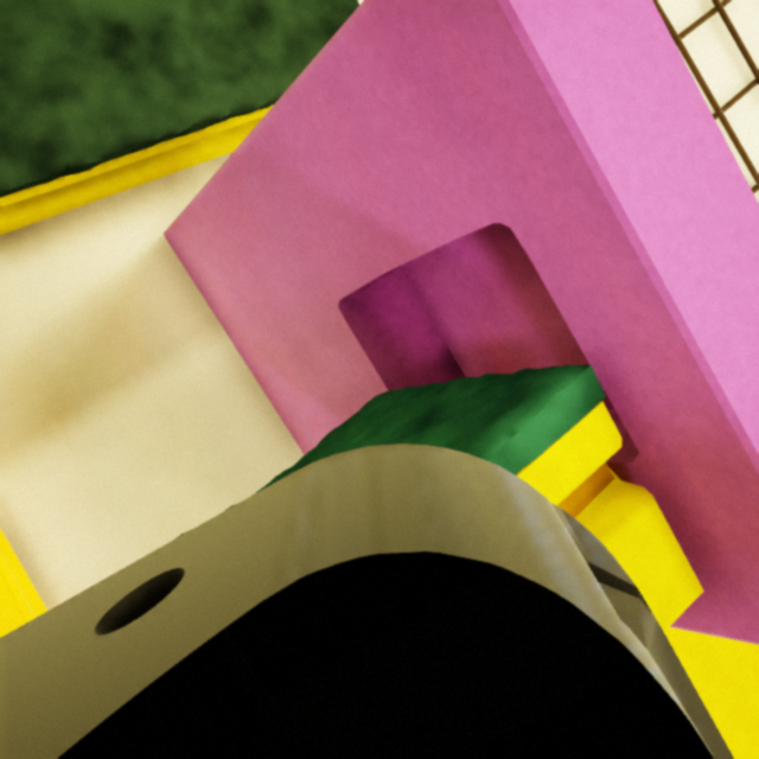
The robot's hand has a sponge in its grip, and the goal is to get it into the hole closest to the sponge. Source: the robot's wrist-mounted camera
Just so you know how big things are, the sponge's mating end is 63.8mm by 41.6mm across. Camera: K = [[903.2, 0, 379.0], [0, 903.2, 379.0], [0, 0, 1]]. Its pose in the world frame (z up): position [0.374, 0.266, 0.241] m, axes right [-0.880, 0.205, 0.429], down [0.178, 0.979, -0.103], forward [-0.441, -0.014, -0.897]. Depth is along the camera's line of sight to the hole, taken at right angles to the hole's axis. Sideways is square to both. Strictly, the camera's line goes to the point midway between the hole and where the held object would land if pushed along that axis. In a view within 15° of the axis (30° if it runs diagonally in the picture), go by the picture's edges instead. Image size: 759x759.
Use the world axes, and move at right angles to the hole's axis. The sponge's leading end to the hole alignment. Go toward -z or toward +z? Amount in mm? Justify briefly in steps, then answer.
Move toward the bottom of the picture ≈ -20.8 mm, along [-0.36, 0.89, 0.29]
Move away from the viewer ≈ -0.9 mm, along [-0.11, 0.27, -0.96]
z: -20.8 × 0.29 + -0.9 × -0.96 = -5.2 mm
Answer: -z, 5.2 mm
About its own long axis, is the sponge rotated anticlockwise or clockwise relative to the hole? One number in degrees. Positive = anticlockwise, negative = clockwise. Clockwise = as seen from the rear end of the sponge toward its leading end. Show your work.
Across its leading end, its midline runs from (472, 372) to (579, 560)
Matched to the hole, that would run from (469, 372) to (582, 560)
So it's rolled about 2° clockwise
Answer: -2
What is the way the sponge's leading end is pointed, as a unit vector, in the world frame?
[-0.93, -0.38, 0.00]
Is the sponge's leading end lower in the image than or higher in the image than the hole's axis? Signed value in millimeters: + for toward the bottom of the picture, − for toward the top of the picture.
20.8
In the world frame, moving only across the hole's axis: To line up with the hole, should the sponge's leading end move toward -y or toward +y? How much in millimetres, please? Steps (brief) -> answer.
Move toward the bottom of the picture ≈ -20.8 mm, along [-0.36, 0.89, 0.29]
Move away from the viewer ≈ -0.9 mm, along [-0.11, 0.27, -0.96]
y: -20.8 × 0.89 + -0.9 × 0.27 = -18.8 mm
Answer: -y, 18.8 mm
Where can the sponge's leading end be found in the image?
(527, 468)
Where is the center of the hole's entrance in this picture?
(463, 367)
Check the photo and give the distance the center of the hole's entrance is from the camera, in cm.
16.1 cm
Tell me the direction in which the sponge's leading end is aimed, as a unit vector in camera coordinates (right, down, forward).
[0.74, -0.53, 0.41]
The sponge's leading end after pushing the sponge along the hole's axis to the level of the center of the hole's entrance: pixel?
(536, 460)
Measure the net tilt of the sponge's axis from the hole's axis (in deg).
0°
